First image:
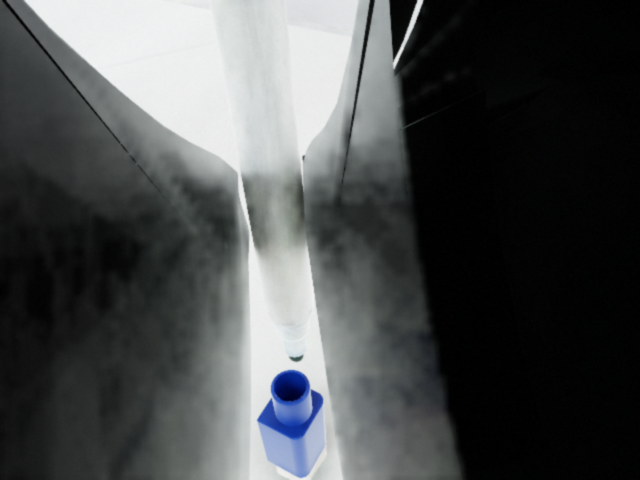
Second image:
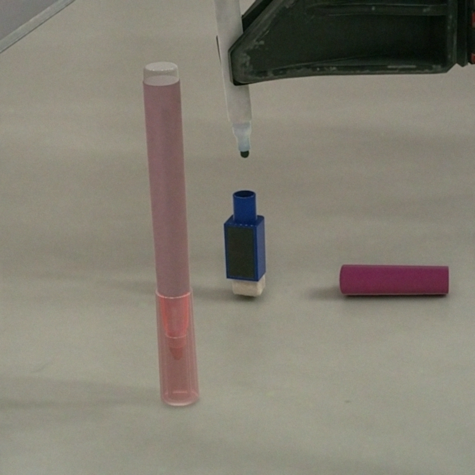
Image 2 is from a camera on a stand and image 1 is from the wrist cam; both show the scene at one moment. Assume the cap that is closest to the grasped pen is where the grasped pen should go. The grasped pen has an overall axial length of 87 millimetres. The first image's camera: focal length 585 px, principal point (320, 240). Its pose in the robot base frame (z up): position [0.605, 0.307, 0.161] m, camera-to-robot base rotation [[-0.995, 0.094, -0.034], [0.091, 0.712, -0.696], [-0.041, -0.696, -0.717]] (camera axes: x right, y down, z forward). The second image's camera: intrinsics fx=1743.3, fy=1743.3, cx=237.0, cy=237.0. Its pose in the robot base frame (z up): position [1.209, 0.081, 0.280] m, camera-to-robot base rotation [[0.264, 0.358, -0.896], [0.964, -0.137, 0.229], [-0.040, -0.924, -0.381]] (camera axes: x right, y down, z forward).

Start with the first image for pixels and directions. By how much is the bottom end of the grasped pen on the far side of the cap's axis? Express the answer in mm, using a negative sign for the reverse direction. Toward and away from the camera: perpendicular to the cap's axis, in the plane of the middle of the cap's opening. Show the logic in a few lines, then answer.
The first image: leading end at (297, 358), cap at (290, 386)
The second image: leading end at (245, 157), cap at (244, 193)
Let g be the gap along the axis, d the offset away from the first image's camera, and s the offset to the right in the first image
s ≈ 2.3 mm
In the first image it looks 5.3 mm out along the axis: 0.51 g + 0.86 d - 0.01 s = 5.3
In the second image it looks 13.6 mm out along the axis: 0.93 g - 0.11 d + 0.34 s = 13.6
Solving: g = 13.6 mm, d = -1.9 mm
So: -1.9
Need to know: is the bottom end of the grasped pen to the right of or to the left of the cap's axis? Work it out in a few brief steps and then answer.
Leading end at (297, 358), cap at (290, 386)
Gap along the axis ≈ 13.5 mm
Pushed straight in, it lands at (301, 391)
Its miss has a component of 10.2 px right
Scale that way ≈ 4.44 px/mm
Offset = 10.2 / 4.44 = 2.3 mm
So: Right
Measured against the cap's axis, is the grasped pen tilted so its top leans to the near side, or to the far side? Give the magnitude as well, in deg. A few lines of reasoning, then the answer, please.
Leading end at (297, 358)
50 mm back along its center line: (269, 156)
If it were straight, that would be at (273, 171)
The difference has a component of 16.9 px to the far side
At about 4.16 px/mm, that's 16.9 / 4.16 = 4.1 mm
Its top leans asin(4.1 / 50) = 5° that way, so its leading end points to the near side
So: Far side, 5 deg
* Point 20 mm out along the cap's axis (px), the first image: (282, 335)
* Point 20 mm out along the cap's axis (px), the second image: (242, 144)
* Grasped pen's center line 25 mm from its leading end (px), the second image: (237, 95)
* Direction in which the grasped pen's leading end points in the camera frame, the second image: [0.12, 0.91, 0.41]
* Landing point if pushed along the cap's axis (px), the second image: (246, 191)
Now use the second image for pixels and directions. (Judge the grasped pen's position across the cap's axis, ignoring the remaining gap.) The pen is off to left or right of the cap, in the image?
Right
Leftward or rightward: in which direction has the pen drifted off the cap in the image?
Rightward
